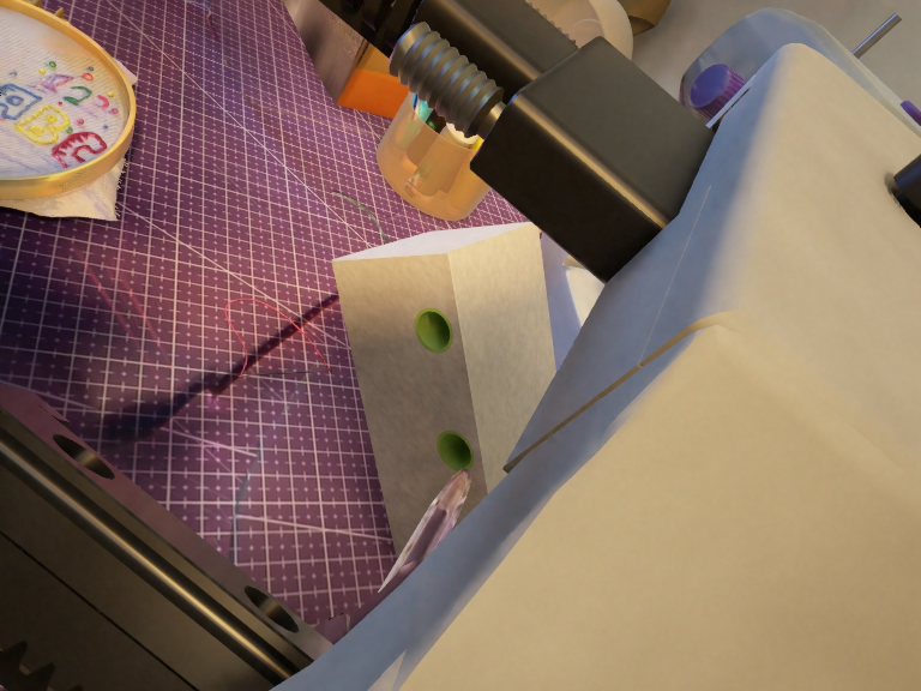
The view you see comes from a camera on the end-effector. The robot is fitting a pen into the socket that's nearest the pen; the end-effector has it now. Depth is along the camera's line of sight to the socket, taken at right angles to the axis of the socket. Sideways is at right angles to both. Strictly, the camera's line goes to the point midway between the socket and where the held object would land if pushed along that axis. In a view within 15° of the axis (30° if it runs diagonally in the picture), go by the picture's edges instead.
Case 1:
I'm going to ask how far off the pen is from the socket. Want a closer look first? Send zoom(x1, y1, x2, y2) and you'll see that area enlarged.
zoom(400, 390, 560, 550)
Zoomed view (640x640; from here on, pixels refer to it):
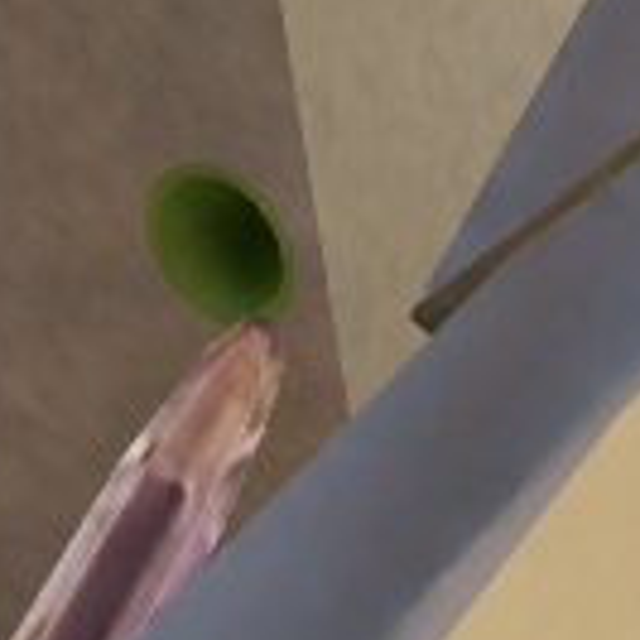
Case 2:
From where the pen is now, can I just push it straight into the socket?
Not yet. Swing the pen's back end 15° up in the image, pivoting on its leading end. Shift the pen 0.7 cm up in the image and 0.2 cm farther from the camera. Then slide it straight in.
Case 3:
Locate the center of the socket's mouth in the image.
(219, 246)
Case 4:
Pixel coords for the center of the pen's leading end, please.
(267, 325)
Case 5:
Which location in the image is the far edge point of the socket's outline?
(178, 280)
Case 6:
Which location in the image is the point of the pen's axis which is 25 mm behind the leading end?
(126, 574)
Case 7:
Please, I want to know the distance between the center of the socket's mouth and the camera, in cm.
18.6 cm
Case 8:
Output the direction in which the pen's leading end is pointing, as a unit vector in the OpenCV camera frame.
[0.37, -0.48, 0.79]
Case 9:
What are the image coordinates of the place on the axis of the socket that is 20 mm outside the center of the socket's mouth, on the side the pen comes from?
(52, 376)
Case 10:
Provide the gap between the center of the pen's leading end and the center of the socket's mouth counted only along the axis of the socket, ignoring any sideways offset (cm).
0.3 cm
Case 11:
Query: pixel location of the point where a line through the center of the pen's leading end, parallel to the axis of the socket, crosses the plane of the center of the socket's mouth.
(291, 304)
